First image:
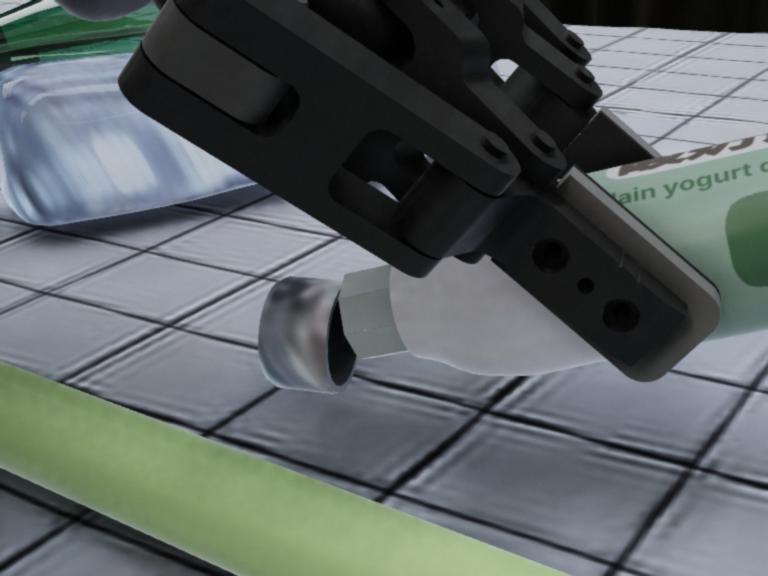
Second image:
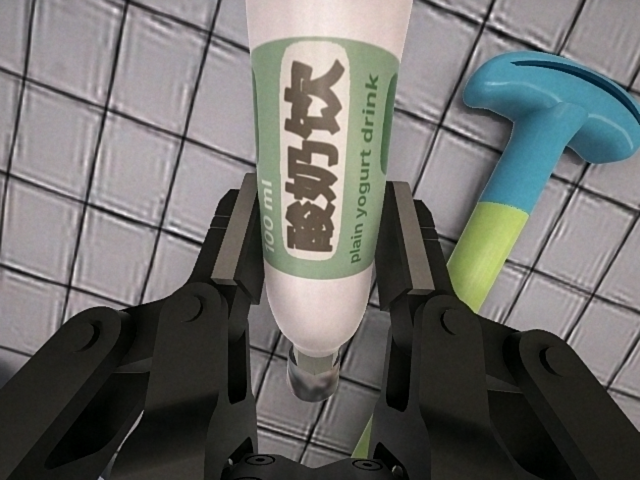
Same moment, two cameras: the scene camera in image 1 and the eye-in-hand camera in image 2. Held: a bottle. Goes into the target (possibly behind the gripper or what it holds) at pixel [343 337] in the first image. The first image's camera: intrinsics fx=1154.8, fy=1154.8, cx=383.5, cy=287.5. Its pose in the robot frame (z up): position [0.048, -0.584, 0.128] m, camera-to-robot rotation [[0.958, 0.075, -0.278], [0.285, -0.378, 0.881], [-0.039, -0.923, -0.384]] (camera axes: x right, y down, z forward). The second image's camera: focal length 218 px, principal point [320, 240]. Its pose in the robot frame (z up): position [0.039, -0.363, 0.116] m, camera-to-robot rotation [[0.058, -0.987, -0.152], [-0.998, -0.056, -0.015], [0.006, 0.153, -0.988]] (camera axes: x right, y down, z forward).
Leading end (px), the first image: [358, 316]
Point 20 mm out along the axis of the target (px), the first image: [431, 346]
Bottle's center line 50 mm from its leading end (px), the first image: [581, 271]
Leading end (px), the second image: [315, 353]
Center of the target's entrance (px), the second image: [314, 353]
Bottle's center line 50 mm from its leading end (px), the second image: [320, 257]
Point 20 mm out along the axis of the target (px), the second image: [316, 314]
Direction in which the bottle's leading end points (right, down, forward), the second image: [-0.04, 0.91, 0.42]
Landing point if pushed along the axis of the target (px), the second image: [315, 361]
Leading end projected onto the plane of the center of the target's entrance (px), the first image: [342, 315]
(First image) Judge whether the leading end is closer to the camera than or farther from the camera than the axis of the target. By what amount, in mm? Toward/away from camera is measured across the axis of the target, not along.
Closer, 2.9 mm
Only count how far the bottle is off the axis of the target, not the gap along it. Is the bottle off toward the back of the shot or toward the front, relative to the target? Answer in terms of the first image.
Toward the front
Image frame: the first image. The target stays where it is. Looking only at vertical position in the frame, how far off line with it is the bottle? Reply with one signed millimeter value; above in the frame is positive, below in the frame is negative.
+4.9 mm
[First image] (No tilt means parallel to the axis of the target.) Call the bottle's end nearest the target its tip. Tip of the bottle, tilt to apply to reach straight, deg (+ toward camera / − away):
7°
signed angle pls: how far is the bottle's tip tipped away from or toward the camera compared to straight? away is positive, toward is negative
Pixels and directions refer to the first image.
+7°
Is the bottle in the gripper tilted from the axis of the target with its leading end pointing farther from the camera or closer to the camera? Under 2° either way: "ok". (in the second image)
Farther
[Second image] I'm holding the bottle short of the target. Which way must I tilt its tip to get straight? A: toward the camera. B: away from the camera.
A
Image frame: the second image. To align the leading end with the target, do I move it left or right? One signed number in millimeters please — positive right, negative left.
-0.6
